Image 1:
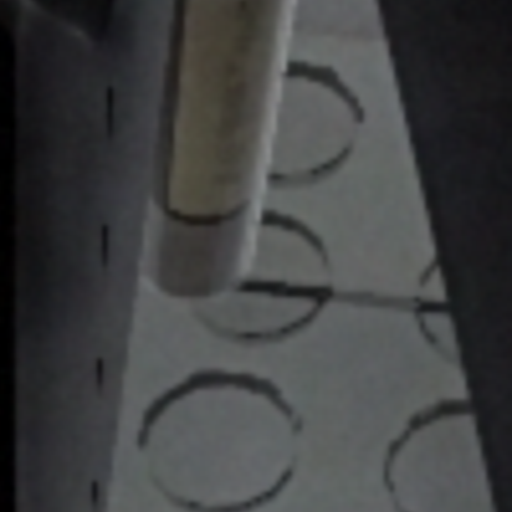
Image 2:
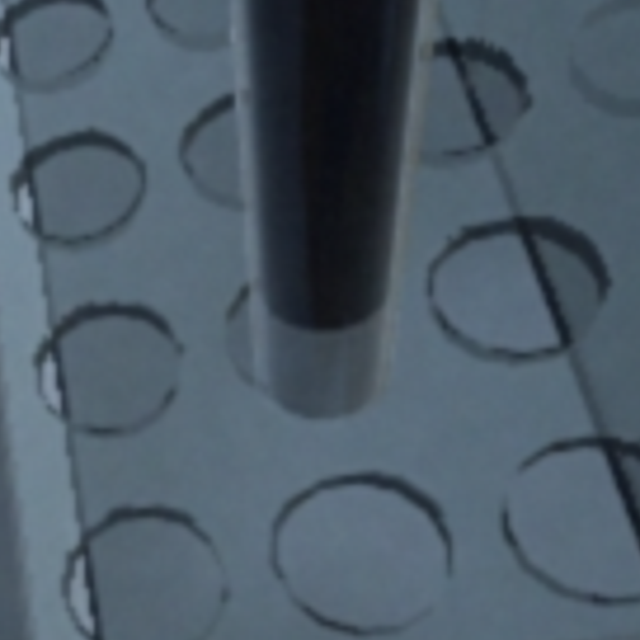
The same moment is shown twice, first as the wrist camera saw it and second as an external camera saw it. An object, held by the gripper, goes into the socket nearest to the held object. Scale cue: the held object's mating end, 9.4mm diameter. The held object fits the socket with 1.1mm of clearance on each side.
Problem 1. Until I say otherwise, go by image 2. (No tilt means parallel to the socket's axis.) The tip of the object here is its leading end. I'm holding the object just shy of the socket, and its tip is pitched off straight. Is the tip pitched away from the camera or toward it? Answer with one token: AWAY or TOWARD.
TOWARD

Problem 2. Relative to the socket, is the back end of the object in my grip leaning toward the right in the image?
No

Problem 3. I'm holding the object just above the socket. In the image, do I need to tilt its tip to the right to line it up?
No

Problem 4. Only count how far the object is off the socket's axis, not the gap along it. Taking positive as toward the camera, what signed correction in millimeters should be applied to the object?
-4.9 mm

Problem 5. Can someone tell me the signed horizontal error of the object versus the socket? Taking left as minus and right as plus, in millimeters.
+1.6 mm
